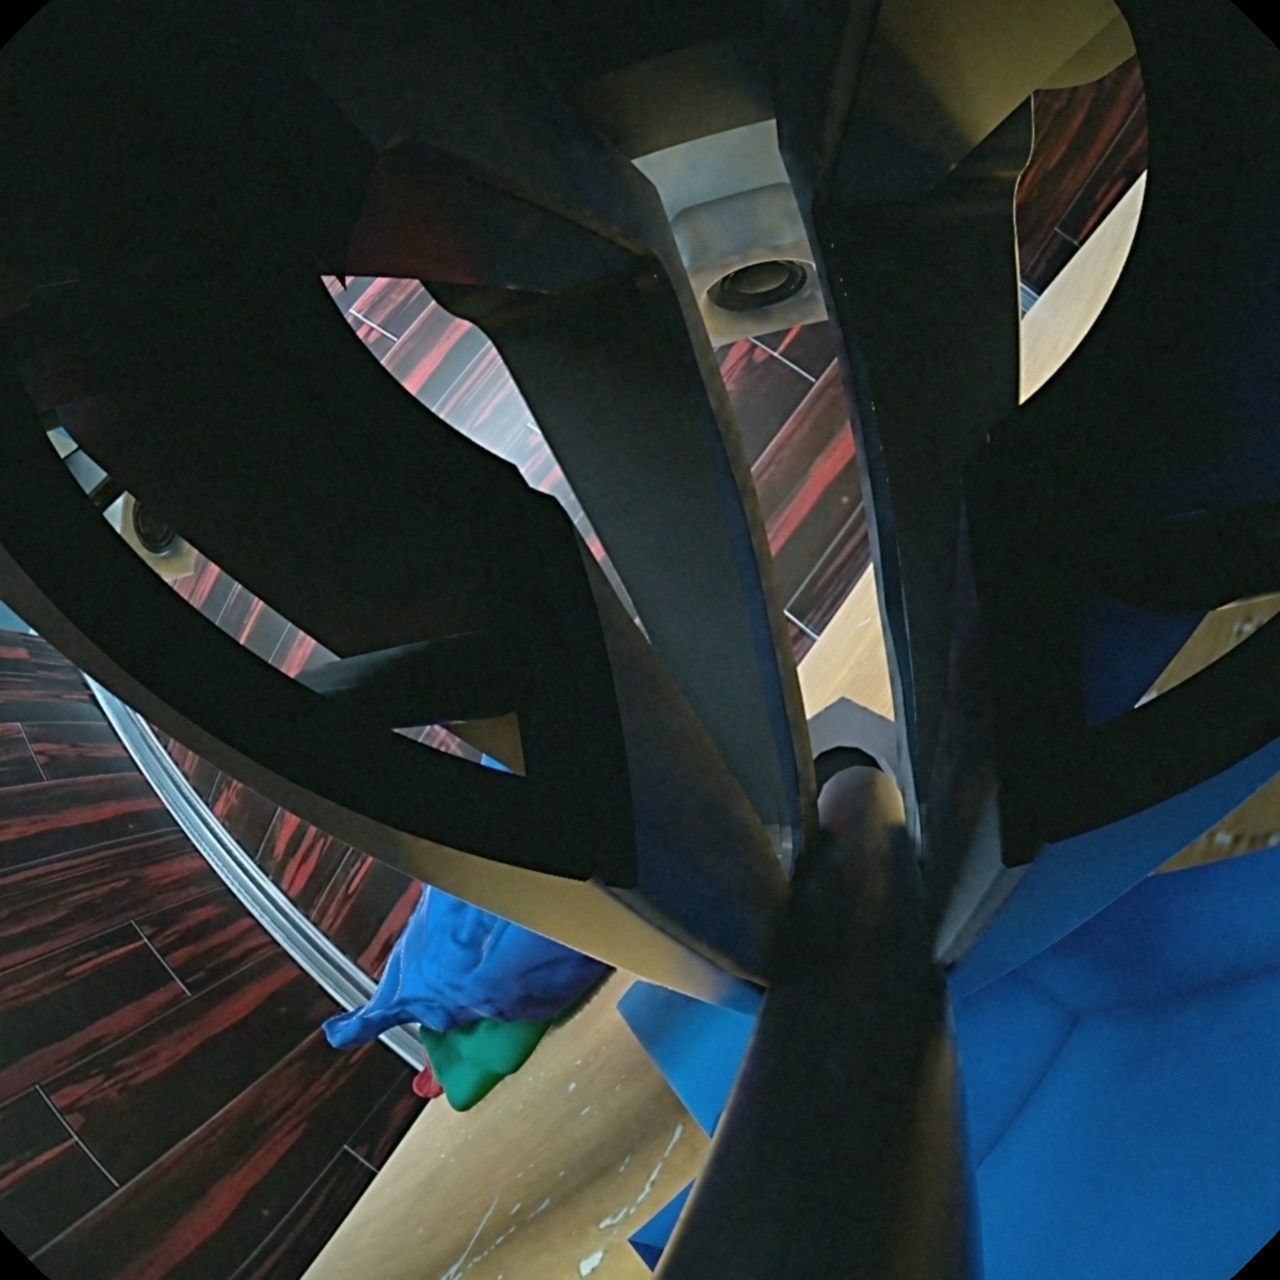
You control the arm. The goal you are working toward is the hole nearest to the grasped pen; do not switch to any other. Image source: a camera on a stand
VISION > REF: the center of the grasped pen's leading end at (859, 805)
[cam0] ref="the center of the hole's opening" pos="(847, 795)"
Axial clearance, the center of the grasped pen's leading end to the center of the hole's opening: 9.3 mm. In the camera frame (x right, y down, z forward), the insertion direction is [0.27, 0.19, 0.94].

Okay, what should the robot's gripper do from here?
Swing the grasped pen's back end 4 degrees right and 11 degrees up in the image, pivoting on its leading end. Then slide it straight in.
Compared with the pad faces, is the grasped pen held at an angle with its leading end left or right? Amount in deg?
0 degrees
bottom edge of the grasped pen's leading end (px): (859, 845)
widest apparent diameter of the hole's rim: 104 px
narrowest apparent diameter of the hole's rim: 98 px
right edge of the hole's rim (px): (898, 792)
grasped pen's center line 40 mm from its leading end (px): (857, 965)
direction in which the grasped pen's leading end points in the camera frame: [0.34, 0.00, 0.94]
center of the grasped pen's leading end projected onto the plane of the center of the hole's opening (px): (854, 800)
